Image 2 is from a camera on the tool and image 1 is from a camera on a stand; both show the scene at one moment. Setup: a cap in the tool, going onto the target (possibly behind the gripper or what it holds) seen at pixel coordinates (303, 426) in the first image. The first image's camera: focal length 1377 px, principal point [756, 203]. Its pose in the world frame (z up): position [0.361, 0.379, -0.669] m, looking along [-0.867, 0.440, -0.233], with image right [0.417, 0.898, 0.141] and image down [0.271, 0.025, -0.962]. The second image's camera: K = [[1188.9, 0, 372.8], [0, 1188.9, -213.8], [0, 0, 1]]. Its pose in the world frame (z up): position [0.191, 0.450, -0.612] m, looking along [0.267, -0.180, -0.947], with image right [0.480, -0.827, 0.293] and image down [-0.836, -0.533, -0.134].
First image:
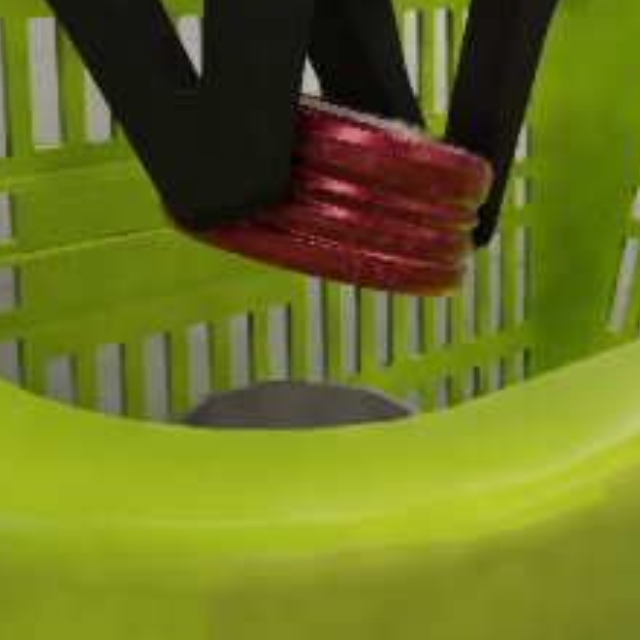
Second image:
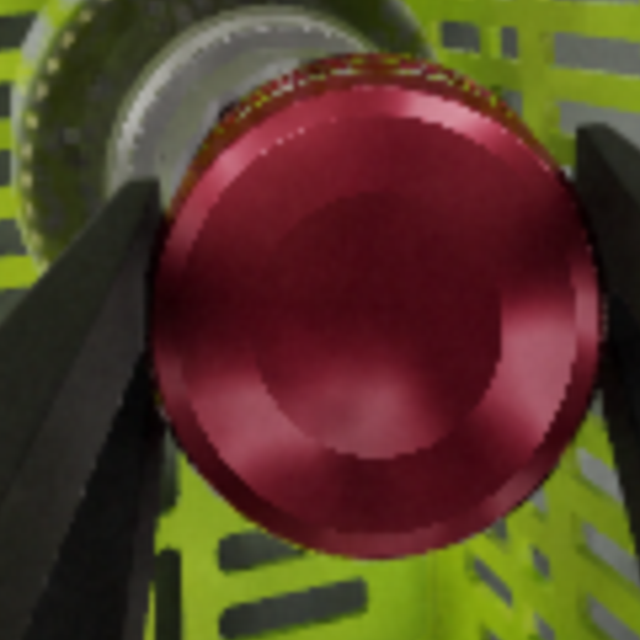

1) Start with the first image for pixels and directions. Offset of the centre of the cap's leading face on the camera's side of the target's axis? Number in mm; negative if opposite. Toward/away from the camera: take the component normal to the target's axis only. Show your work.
The first image: leading end at [313, 258], target at [303, 426]
The second image: leading end at [370, 256], target at [311, 203]
Let g be the gap along the axis, d the offset away from the first image's camera, and s the offset to the right in the first image
s ≈ -0.2 mm
In the first image it looks 21.4 mm out along the axis: 0.91 g + 0.41 d = 21.4
In the second image it looks 0.4 mm across the axis (down is positive): 1.0 d = 0.4
Solving: g = 23.3 mm, d = 0.4 mm
Answer: -0.4

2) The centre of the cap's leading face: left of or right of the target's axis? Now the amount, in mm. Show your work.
Leading end at [313, 258], target at [303, 426]
Gap along the axis ≈ 23.3 mm
Pushed straight on, it lands at [302, 424]
Its miss has a component of 1.5 px left
Scale that way ≈ 7.86 px/mm
Offset = 1.5 / 7.86 = 0.2 mm
Answer: left, 0.2 mm

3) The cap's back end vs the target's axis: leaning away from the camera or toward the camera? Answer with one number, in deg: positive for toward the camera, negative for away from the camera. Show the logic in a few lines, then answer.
If it were straight, the cap would be seen about 72° from end-on
It's seen about 83° from end-on
Its back end leans 83 - 72 = 11° away from the camera, so its leading end points toward the camera
Answer: -11
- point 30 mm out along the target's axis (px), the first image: [318, 210]
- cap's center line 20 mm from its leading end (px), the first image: [354, 110]
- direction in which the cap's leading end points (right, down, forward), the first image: [-0.27, 0.96, 0.01]
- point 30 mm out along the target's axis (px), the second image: [392, 268]
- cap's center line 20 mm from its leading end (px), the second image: [378, 323]
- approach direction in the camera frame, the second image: [-0.29, 0.13, 0.95]
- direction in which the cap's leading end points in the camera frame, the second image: [-0.04, 0.12, 0.99]
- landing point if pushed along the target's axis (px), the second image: [311, 207]

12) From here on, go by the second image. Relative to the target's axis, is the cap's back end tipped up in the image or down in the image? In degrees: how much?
down, 1 degree
